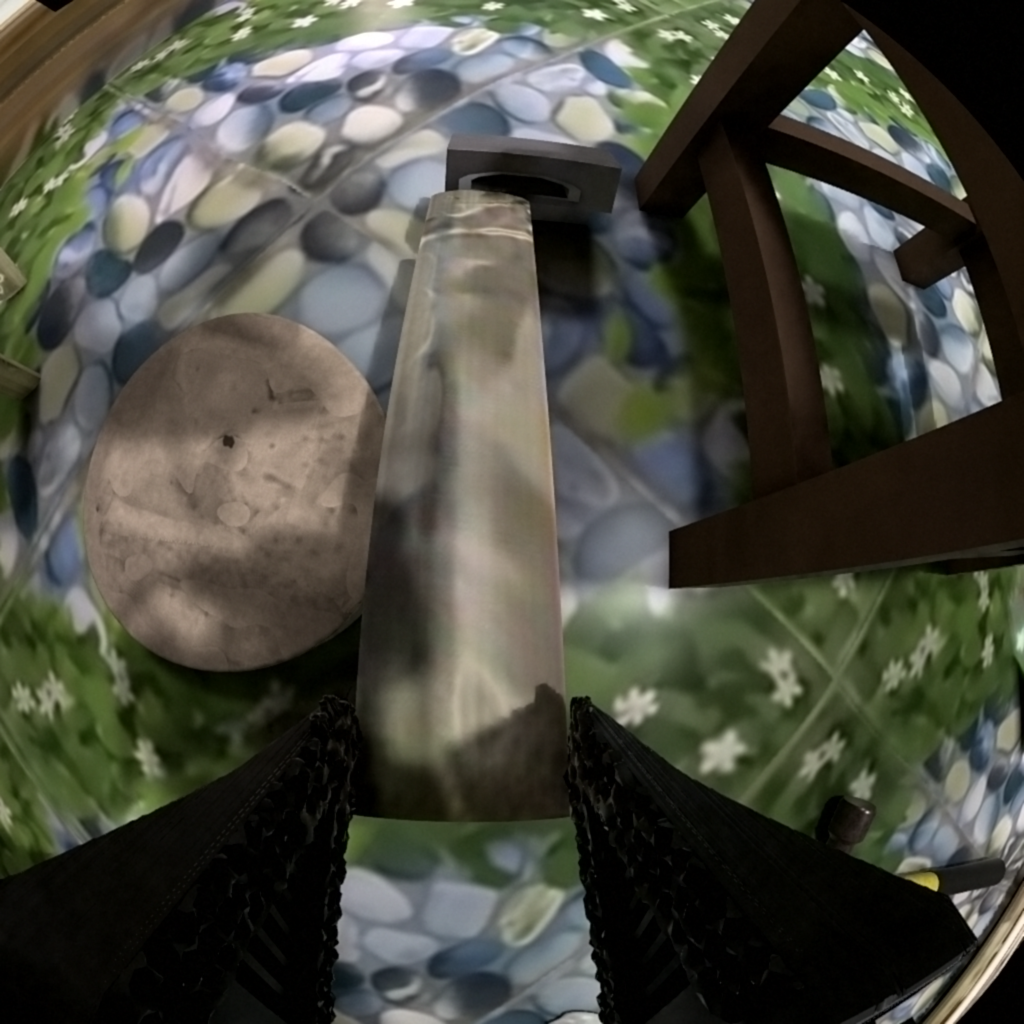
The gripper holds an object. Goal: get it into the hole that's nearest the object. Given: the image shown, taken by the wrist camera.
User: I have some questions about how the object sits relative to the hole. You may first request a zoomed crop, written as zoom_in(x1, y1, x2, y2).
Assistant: zoom_in(300, 130, 630, 460)
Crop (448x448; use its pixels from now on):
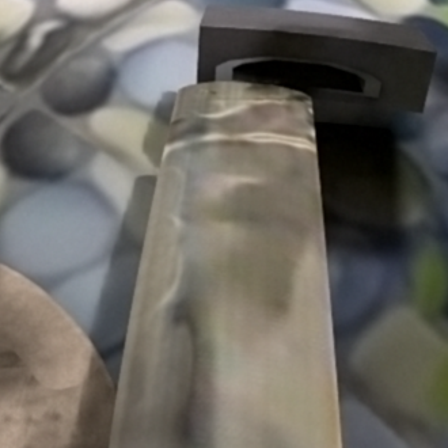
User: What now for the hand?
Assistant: Tilt the object's rear end 6 degrees closer to the camera, pivoting on its leading end. Move the object 19.2 mm right and 5.4 mm closer to the camera. Then guide it straight in.
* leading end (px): (244,93)
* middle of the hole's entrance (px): (299,74)
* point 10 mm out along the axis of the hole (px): (300,82)
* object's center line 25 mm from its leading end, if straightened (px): (242,117)
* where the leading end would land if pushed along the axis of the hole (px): (245,88)
